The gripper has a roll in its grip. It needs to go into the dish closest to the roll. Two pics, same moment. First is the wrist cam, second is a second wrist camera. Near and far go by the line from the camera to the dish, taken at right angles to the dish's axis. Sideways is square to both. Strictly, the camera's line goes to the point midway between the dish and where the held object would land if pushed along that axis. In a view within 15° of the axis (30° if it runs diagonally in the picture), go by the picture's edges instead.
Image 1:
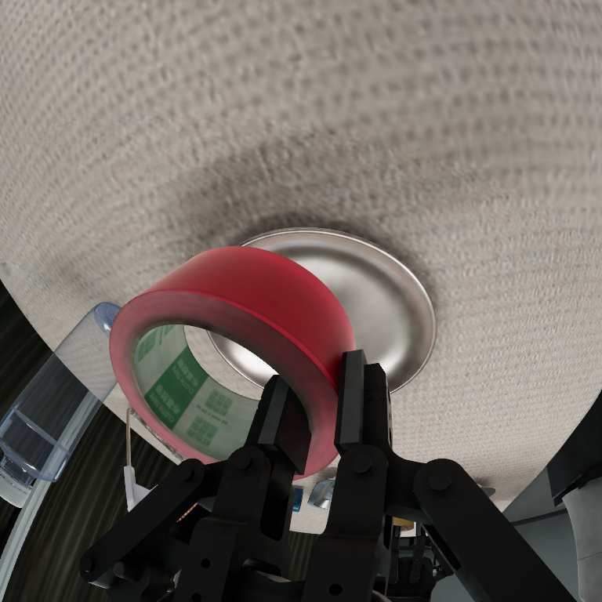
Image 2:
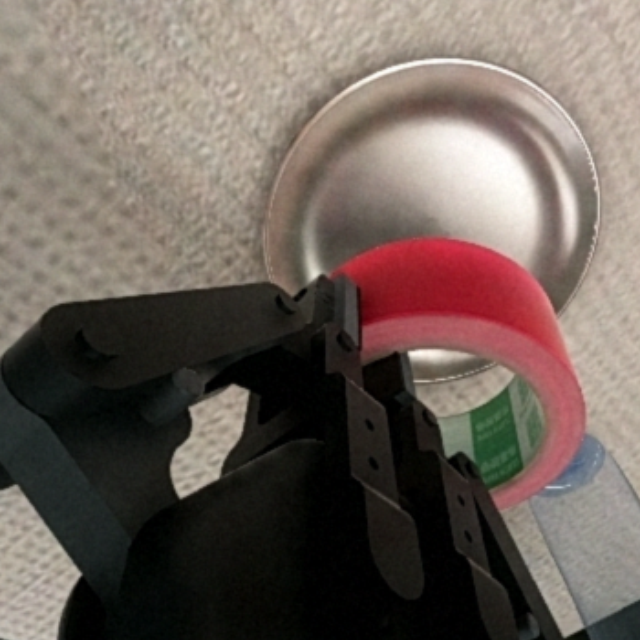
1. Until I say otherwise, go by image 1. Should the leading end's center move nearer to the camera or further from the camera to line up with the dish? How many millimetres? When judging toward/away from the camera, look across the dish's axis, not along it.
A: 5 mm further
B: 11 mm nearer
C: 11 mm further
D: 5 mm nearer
C
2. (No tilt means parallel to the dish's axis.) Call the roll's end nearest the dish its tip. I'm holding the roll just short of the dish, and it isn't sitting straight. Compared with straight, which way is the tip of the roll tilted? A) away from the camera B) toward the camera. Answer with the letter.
A
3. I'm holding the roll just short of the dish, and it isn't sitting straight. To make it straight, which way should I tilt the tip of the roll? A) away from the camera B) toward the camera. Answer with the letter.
B
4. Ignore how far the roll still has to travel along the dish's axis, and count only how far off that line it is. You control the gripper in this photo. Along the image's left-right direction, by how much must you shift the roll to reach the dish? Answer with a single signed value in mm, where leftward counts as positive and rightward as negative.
-31 mm
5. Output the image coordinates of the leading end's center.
(249, 346)
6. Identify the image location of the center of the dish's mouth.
(313, 341)
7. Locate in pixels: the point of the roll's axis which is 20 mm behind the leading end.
(234, 372)
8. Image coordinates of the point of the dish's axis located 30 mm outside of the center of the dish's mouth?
(304, 382)
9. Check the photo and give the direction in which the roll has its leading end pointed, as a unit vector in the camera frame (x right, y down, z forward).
[0.21, -0.45, 0.87]
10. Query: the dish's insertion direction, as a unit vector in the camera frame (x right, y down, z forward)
[0.19, -0.61, 0.77]
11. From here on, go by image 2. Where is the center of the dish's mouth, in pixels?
(438, 250)
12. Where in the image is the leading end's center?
(429, 353)
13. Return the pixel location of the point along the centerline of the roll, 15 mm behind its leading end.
(430, 378)
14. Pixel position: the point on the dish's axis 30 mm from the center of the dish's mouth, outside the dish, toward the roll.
(455, 283)
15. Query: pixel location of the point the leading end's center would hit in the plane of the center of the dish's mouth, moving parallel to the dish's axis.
(418, 319)
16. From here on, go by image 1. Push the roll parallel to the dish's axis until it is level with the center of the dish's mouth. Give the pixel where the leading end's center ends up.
(264, 311)
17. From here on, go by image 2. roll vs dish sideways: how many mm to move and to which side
19 mm, right
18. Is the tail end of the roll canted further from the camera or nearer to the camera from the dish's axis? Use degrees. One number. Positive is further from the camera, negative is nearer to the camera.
1
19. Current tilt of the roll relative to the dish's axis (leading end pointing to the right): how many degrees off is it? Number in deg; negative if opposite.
11
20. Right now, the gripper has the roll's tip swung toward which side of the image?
Right
